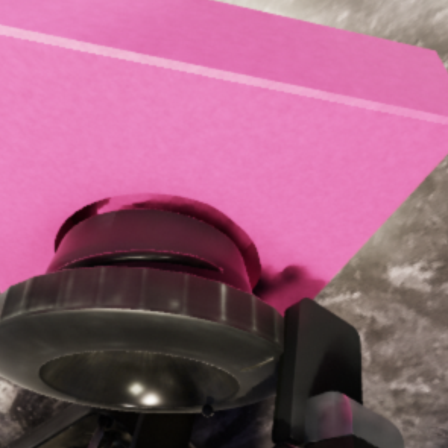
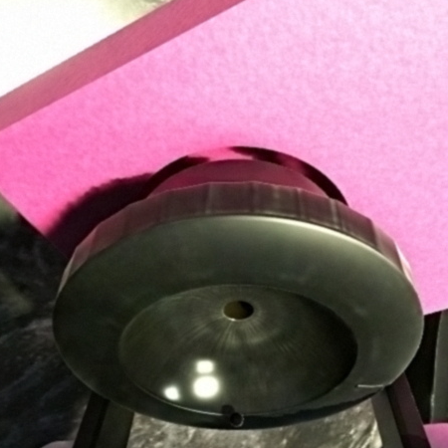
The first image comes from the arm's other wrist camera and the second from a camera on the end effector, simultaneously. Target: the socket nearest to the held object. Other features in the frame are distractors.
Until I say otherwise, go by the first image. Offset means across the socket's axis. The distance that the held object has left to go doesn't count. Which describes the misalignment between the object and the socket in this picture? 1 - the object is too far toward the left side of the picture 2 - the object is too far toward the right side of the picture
1
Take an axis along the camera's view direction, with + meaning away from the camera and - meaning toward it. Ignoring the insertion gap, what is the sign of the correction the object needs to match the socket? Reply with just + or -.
+
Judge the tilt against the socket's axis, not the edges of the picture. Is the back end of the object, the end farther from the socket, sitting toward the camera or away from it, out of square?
Away from it
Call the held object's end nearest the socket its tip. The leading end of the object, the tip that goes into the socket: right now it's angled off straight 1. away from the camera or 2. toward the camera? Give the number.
2
